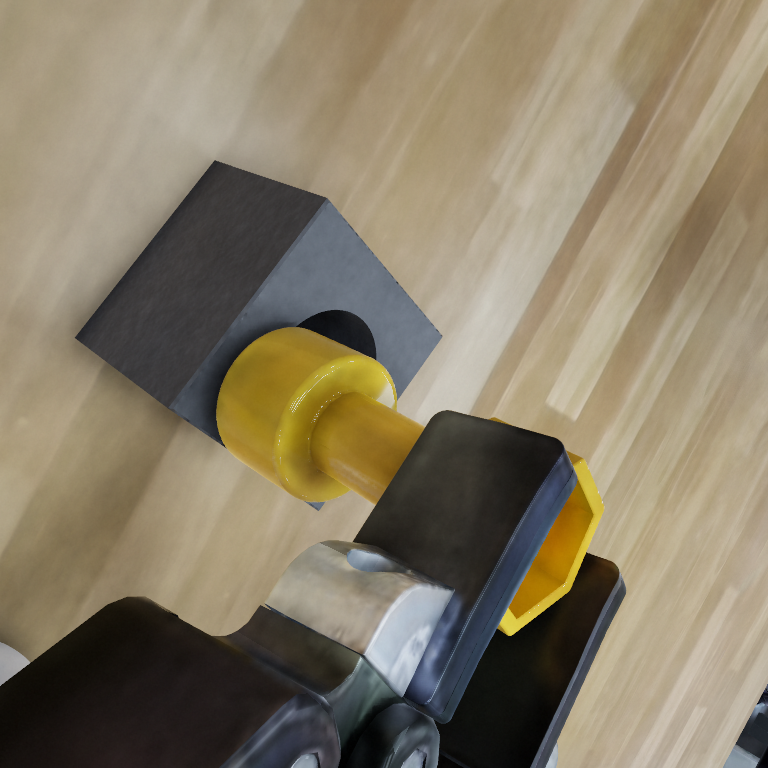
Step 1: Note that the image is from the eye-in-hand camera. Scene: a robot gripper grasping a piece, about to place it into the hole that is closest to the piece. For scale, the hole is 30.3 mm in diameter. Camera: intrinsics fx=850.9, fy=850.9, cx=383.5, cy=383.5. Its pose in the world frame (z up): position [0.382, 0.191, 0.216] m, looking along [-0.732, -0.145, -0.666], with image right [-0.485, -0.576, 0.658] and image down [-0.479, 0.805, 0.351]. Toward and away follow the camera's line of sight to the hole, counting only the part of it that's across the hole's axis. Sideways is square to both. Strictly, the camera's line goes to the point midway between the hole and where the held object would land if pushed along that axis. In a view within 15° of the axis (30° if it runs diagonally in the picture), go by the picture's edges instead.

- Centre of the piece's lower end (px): (276, 395)
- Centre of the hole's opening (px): (322, 378)
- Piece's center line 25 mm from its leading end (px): (359, 443)
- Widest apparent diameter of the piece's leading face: 147 px
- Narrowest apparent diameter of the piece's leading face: 108 px
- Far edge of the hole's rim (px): (363, 403)
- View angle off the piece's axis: 43°
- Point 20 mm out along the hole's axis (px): (384, 413)
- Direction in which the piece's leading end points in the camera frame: [-0.67, -0.33, 0.66]
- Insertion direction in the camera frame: [-0.66, -0.35, 0.67]
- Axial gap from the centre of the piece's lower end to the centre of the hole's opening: 3.8 mm
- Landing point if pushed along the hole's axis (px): (266, 388)
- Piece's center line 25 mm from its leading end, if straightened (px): (357, 446)

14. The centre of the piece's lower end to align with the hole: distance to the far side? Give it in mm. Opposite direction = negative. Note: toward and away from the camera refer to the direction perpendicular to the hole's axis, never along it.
12.1

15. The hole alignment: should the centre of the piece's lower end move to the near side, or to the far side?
Far side

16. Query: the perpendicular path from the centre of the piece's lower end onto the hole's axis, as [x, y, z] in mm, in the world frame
[-11.0, -9.3, 0.0]

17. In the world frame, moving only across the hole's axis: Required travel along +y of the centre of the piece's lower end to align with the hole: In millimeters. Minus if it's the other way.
-9.3

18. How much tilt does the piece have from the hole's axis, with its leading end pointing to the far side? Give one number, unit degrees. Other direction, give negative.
0

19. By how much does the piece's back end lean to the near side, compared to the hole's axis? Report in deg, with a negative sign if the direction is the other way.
0

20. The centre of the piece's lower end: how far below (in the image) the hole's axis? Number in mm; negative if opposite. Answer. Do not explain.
7.8

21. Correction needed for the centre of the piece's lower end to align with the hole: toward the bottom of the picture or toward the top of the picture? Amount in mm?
7.8 mm up

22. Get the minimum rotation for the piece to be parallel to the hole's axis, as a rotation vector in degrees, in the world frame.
[-2, 0, 0]

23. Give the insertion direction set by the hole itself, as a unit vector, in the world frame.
[0.00, 0.00, -1.00]

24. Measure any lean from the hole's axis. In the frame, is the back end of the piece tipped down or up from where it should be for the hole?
up

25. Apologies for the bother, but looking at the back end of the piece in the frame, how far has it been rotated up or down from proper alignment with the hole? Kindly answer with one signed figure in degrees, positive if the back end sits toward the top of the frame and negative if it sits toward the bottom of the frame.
+2°
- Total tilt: 2°
